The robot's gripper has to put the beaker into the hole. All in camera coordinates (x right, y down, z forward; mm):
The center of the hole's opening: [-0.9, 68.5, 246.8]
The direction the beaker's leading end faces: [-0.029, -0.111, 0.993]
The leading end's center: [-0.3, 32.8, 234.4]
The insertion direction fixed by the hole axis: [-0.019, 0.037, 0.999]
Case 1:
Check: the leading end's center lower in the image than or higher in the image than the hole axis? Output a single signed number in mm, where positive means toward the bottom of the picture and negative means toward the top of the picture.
-35

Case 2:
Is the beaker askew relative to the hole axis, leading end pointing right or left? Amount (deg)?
Left, 1 degree

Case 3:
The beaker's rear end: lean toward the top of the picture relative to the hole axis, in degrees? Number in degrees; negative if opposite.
-8
